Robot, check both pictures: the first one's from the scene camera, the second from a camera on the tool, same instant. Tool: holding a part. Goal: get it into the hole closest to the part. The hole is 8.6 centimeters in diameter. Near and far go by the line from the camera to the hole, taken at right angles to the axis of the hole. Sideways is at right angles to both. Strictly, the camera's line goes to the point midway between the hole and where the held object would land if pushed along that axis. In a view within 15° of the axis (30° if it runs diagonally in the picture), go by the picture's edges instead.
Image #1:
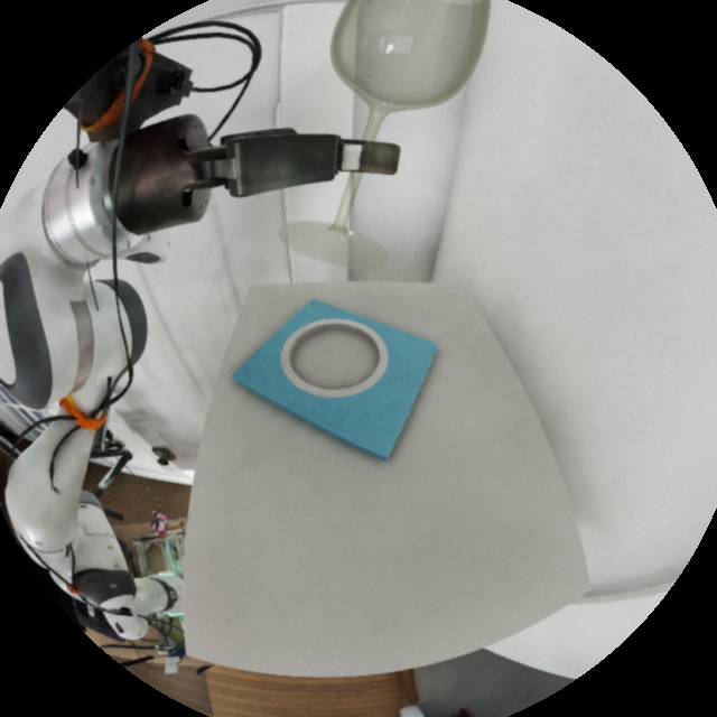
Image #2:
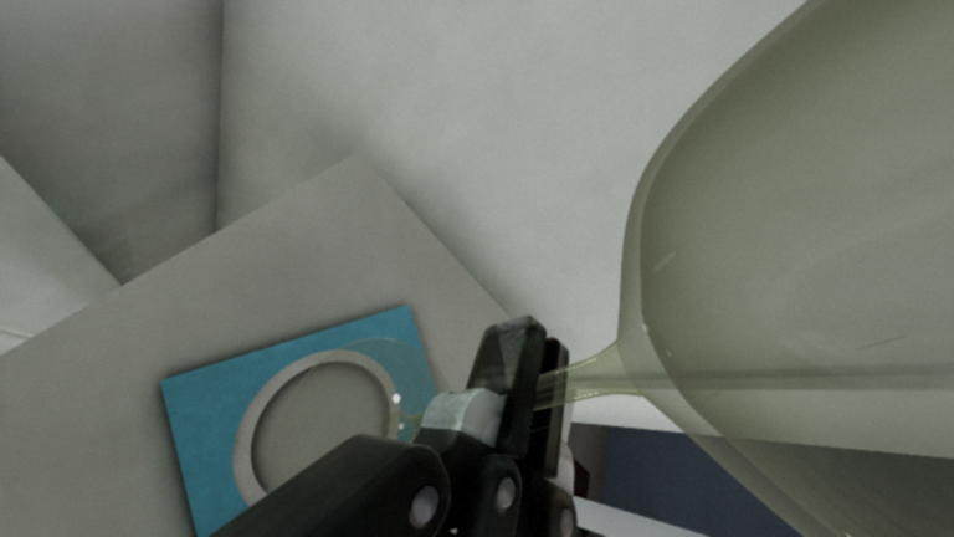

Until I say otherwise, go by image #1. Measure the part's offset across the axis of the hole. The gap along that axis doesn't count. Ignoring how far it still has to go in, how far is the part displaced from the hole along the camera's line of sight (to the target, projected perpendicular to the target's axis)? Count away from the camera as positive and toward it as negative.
+11.6 mm
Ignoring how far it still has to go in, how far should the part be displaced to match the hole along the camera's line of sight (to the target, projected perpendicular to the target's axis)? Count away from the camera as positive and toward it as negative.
-11.6 mm
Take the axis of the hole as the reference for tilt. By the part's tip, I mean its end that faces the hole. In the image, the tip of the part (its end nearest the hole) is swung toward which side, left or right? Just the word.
left
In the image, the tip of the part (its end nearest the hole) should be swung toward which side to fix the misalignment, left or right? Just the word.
right
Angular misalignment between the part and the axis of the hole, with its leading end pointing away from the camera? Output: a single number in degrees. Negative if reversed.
-1.9
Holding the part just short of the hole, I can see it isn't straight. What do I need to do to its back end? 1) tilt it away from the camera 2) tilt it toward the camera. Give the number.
2
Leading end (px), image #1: [334, 242]
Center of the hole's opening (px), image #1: [334, 352]
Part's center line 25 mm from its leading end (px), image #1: [344, 211]
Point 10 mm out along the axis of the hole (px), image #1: [334, 345]
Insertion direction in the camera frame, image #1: [-0.05, 0.68, 0.73]
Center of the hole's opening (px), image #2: [330, 427]
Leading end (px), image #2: [386, 435]
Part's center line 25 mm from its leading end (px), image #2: [423, 425]
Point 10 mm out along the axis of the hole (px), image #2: [335, 428]
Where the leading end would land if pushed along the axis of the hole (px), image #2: [317, 416]
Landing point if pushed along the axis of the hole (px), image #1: [334, 344]
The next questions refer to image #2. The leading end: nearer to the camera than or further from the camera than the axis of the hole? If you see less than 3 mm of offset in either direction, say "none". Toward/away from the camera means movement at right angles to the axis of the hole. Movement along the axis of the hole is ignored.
Nearer
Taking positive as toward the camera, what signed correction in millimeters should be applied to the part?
-11.1 mm
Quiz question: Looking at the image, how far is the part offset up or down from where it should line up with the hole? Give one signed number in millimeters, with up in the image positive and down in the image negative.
+3.4 mm
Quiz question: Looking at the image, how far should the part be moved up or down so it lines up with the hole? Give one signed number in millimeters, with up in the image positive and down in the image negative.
-3.4 mm
